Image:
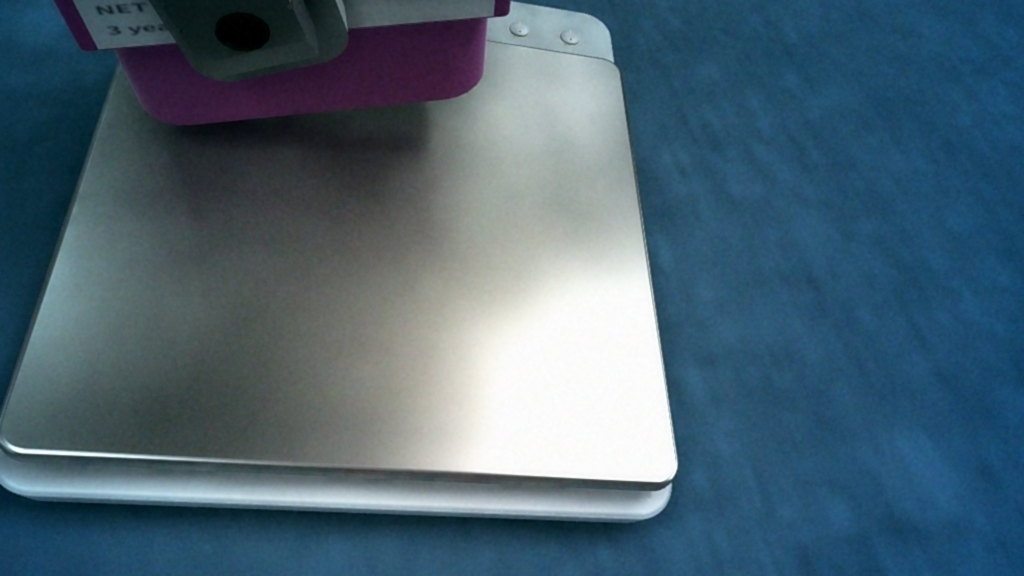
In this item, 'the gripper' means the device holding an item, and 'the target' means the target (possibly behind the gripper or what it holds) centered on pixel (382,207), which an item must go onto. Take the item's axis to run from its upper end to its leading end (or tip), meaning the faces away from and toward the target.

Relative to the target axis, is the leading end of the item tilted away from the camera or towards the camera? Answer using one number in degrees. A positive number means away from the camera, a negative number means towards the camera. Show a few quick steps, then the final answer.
If it were straight, the item would be seen about 48° from end-on
It's seen about 44° from end-on
Its upper end leans 48 - 44 = 4° towards the camera, so its leading end points away from the camera
So: 4

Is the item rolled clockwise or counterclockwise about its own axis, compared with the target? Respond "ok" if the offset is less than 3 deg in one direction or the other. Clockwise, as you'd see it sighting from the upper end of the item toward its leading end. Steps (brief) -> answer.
Across its leading end, its midline runs from (138, 67) to (479, 37)
Matched to the target, that would run from (141, 44) to (481, 59)
So it's rolled about 10° counterclockwise
So: counterclockwise

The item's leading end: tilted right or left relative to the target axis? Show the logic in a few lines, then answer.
Leading end at (314, 52)
10 mm back along its center line: (305, 8)
If it were straight, that would be at (315, 6)
The difference has a component of 9.1 px left
At about 6.23 px/mm, that's 9.1 / 6.23 = 1.5 mm
Its upper end leans asin(1.5 / 10) = 9° that way, so its leading end points right
So: right

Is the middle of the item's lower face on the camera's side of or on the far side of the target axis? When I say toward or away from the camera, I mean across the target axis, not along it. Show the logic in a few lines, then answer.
Leading end at (314, 52), target at (382, 207)
Gap along the axis ≈ 12.2 mm
Pushed straight on, it lands at (313, 101)
Its miss has a component of 97.5 px away from the camera
Scale that way ≈ 4.14 px/mm
Offset = 97.5 / 4.14 = 23.6 mm
So: far side

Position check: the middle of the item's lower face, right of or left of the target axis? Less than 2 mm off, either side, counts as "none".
left
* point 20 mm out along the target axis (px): (393, 129)
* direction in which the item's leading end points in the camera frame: [-0.08, 0.46, 0.88]
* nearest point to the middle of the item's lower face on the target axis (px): (388, 161)
